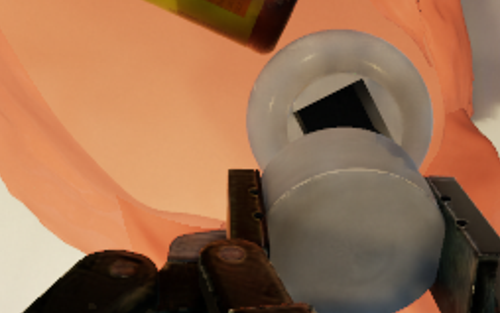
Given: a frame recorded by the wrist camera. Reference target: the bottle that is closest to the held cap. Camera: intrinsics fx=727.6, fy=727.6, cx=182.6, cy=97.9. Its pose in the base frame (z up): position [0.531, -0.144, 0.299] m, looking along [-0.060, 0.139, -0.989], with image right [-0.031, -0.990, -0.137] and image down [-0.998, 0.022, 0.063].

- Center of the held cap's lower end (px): (338,200)
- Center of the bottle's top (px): (344,129)
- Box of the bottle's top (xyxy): [287, 73, 403, 185]
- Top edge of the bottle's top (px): (345,72)
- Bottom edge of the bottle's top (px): (343,186)
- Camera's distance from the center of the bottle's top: 20.5 cm
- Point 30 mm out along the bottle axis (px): (355,143)
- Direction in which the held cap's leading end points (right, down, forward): [0.05, -0.43, 0.90]
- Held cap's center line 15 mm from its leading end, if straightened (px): (343,215)
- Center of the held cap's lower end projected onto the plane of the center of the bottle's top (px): (329,176)
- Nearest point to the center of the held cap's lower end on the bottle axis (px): (356,145)
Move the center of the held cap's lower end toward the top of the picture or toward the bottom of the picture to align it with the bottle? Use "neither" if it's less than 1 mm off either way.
Up
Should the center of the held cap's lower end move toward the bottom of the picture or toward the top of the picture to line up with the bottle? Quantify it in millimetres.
Up, 12.9 mm
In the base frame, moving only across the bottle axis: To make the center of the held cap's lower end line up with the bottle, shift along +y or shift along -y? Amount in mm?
-y, 4.3 mm
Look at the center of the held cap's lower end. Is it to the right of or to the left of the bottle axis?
Left
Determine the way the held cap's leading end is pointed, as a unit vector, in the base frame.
[0.37, 0.06, -0.93]
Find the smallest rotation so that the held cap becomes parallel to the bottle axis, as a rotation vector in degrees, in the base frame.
[-4, 22, 0]
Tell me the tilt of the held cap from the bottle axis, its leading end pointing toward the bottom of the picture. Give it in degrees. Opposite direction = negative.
-22
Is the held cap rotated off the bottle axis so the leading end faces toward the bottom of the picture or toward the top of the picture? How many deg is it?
Up, 22 deg
